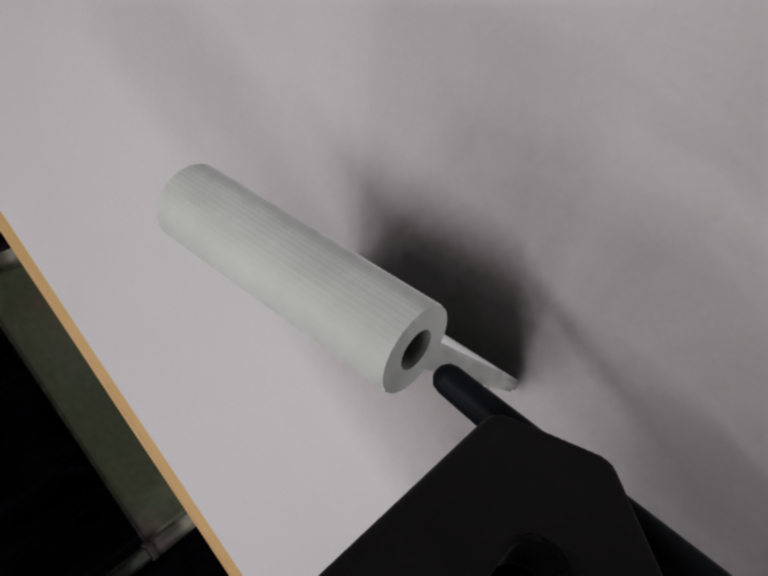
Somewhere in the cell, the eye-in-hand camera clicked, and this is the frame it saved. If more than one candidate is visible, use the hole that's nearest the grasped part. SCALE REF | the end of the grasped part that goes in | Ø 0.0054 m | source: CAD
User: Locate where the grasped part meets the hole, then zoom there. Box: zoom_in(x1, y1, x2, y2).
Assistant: zoom_in(340, 290, 490, 440)
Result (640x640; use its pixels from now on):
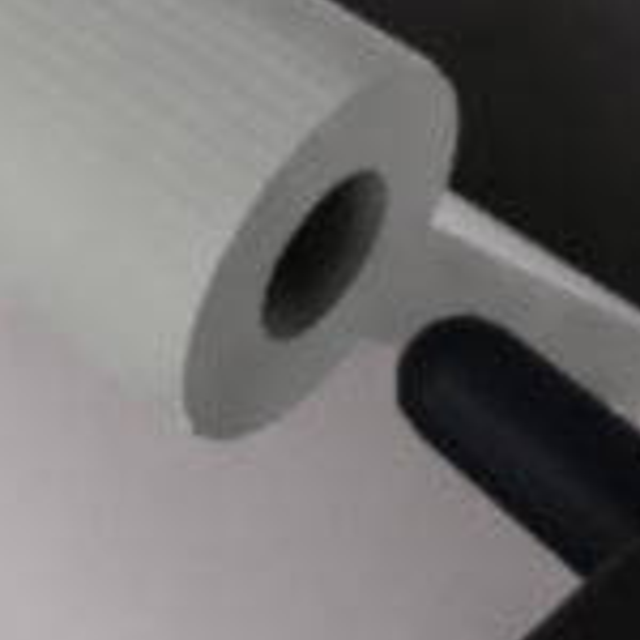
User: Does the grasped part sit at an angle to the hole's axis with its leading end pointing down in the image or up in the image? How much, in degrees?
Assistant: 5° up
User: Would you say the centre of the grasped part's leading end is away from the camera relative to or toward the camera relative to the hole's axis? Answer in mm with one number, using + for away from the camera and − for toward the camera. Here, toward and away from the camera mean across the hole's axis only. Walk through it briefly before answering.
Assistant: Leading end at x=414, y=343, hole at x=325, y=256
Gap along the axis ≈ 4.0 mm
Pushed straight in, it lands at x=309, y=273
Its miss has a component of 3.7 px toward the camera
Scale that way ≈ 12.67 px/mm
Offset = 3.7 / 12.67 = 0.3 mm
So: -0.3
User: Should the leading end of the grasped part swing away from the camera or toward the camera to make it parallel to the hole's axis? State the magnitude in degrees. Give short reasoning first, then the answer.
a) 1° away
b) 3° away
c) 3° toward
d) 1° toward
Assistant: If it were straight, the grasped part would be seen about 70° from end-on
It's seen about 73° from end-on
Its tail end leans 73 - 70 = 3° away from the camera, so its leading end points toward the camera
So: b
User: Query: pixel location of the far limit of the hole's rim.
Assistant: x=356, y=276
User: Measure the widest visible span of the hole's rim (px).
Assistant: 199
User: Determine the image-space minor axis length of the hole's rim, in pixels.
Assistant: 76
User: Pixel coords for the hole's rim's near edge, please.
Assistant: x=292, y=234
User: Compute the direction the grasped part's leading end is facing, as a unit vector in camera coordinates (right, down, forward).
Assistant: [-0.71, -0.56, 0.42]
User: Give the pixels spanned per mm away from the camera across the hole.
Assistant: 12.6
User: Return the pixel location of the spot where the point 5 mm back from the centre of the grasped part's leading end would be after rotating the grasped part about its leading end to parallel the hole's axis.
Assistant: x=552, y=435
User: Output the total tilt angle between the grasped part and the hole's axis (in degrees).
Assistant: 6
